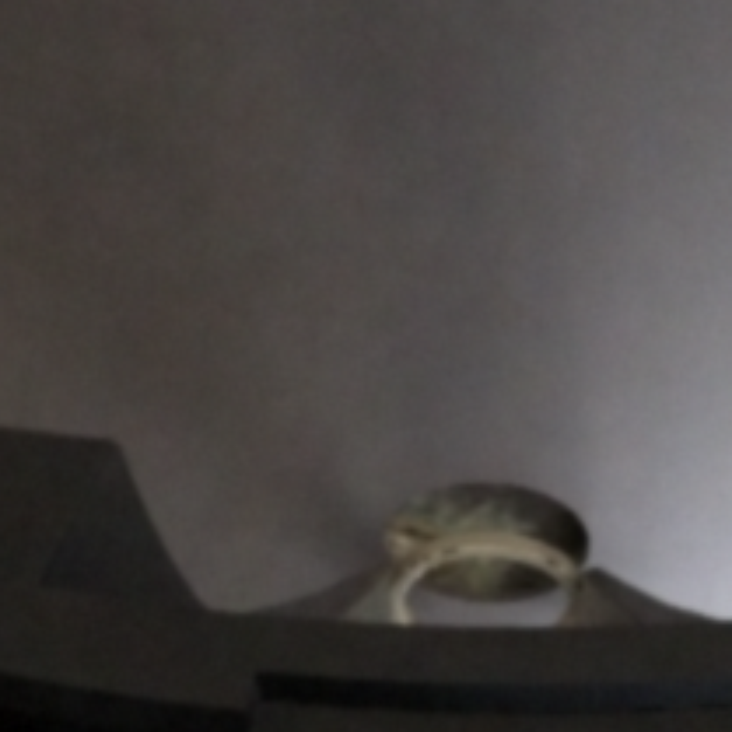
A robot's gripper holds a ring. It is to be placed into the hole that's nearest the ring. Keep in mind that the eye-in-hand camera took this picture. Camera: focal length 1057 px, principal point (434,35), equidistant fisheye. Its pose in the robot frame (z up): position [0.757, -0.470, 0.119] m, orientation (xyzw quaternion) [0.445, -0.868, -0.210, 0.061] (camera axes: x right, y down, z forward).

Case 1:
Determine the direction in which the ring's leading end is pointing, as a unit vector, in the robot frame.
[-0.05, 0.07, -1.00]
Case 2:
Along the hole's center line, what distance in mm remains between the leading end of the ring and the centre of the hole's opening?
2.5 mm
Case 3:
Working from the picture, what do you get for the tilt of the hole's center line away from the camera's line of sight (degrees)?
53°
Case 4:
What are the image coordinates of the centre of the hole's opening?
(487,547)
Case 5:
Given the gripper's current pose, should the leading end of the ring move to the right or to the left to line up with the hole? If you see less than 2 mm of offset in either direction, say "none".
none
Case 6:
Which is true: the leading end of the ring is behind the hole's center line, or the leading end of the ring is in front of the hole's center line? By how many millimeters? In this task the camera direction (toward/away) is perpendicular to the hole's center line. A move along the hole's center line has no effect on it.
behind, 9.3 mm
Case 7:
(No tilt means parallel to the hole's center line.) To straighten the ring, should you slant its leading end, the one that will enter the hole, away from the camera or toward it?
toward
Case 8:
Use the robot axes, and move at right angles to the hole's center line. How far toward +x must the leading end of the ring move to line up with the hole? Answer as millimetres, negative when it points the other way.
7.7
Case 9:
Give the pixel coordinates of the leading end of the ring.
(486,595)
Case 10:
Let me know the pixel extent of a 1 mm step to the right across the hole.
6.7
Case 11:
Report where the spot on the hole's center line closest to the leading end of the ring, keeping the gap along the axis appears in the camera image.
(486,560)
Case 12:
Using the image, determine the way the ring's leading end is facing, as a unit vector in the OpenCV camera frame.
[0.06, -0.35, 0.94]
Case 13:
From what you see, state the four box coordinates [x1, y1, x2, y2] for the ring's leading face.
[387, 531, 586, 651]
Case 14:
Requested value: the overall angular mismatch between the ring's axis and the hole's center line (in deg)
5°
